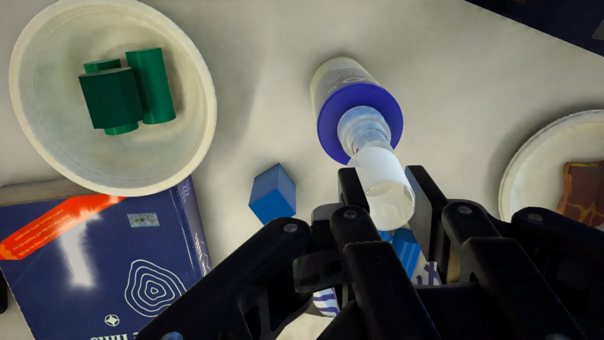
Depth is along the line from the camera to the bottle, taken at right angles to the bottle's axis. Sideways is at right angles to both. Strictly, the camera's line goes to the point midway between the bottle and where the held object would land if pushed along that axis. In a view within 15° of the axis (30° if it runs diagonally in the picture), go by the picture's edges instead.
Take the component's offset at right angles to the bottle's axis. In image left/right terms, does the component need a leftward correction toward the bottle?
No
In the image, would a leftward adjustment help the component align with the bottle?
No
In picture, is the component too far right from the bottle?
No
